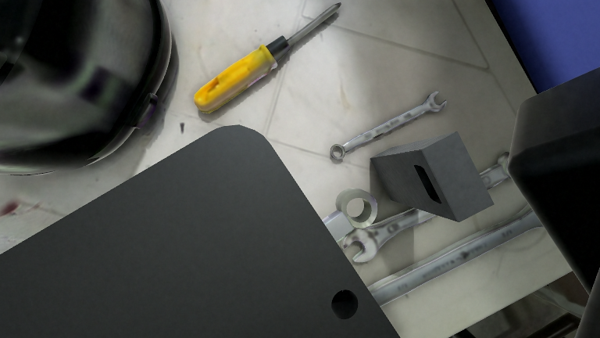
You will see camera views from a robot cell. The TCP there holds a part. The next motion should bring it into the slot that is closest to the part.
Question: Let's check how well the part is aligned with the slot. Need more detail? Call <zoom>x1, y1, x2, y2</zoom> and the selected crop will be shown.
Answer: <zoom>290, 60, 490, 260</zoom>
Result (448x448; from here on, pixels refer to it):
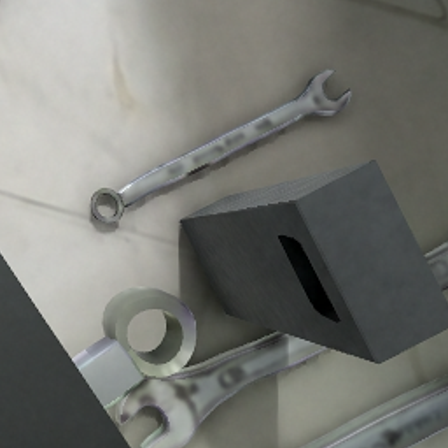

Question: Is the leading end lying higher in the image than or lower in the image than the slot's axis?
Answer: Higher

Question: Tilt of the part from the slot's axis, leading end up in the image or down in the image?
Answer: Up

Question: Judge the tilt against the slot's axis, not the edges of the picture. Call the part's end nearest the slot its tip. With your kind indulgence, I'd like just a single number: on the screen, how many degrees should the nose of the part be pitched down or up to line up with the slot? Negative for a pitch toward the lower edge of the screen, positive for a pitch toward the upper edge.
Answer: -8°
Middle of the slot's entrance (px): (307,277)
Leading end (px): (185,306)
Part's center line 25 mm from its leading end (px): (108,360)
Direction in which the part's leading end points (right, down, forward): [0.83, -0.56, 0.07]
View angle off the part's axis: 75 degrees
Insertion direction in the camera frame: [0.89, -0.45, 0.01]
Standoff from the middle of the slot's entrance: 31.9 mm
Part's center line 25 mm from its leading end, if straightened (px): (101,349)
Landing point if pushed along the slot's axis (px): (291,252)
